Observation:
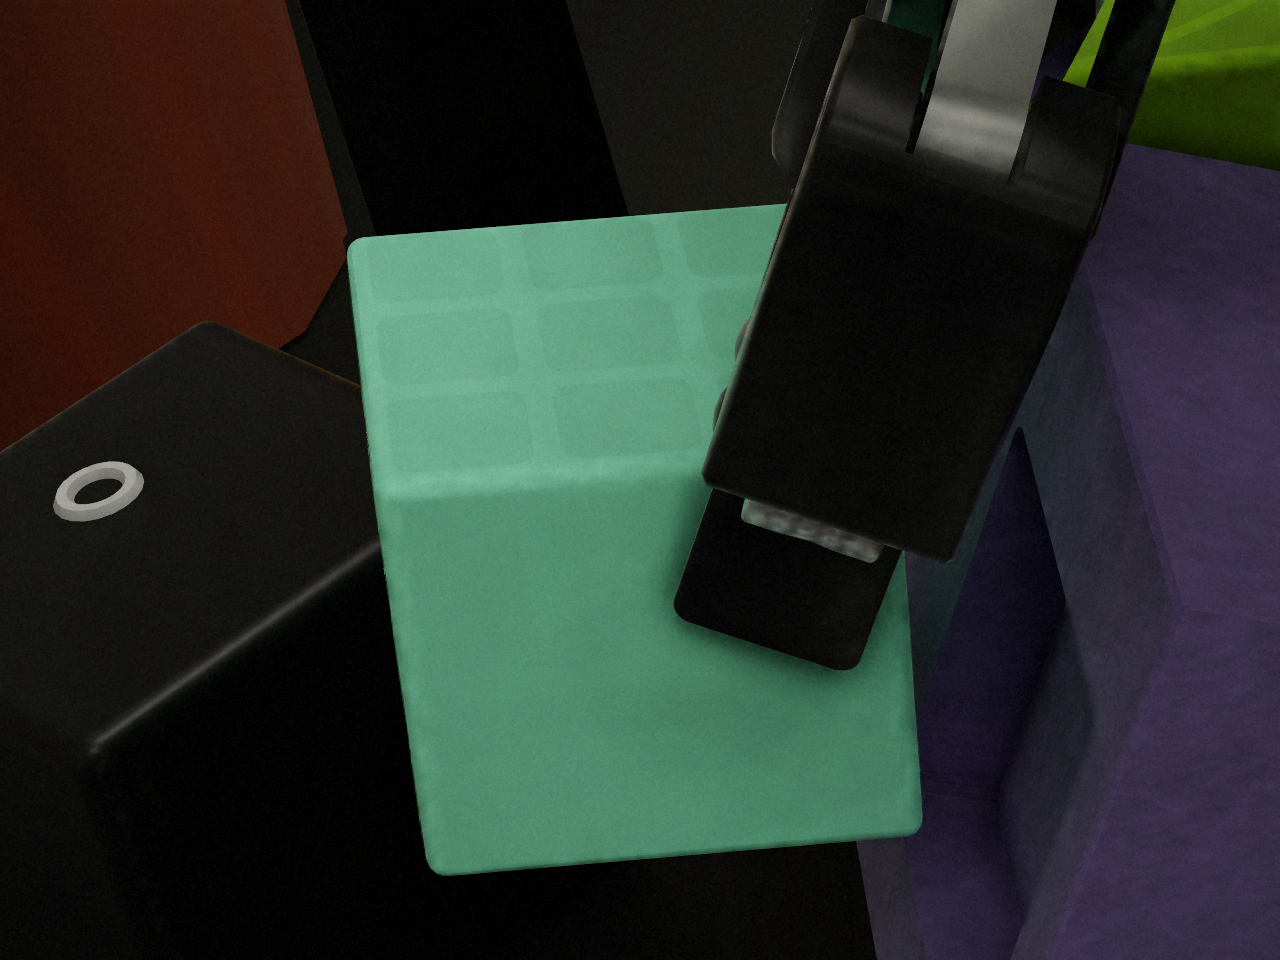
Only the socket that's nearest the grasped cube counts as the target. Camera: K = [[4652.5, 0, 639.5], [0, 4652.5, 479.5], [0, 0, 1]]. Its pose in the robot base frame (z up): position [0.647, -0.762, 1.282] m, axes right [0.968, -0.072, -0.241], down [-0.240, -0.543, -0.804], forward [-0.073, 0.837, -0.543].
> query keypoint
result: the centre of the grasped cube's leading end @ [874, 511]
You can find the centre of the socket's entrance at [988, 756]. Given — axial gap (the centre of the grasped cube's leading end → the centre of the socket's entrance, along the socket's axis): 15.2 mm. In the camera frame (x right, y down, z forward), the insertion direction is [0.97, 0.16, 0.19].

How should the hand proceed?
Swing the grasped cube's back end 17° toward the top of the picture and 8° nearer to the camera, pivoting on its leading end. Roll it 2° clockwise, as seen from its back end. Shift the grasped cube 26.5 mm toward the bottom of the picture and 12.2 mm nearer to the camera. Then push it straight in.
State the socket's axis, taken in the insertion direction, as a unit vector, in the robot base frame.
[0.89, 0.00, -0.46]
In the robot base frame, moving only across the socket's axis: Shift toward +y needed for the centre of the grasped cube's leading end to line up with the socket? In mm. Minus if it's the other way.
-24.6
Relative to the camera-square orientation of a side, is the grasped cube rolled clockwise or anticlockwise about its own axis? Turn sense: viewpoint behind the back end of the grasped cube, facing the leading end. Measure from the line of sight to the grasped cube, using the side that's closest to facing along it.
Clockwise
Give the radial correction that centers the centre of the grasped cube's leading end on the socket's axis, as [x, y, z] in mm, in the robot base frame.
[-7.2, -24.6, -13.8]
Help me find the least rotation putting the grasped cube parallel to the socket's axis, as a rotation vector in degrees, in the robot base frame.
[-1, 19, -2]
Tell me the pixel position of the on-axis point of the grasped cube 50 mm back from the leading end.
[458, 567]
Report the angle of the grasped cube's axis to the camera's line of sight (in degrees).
85°
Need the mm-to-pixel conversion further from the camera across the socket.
2.3
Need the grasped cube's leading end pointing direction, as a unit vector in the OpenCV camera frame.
[0.99, -0.13, 0.05]
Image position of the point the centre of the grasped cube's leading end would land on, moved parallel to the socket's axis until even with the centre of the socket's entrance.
[996, 531]
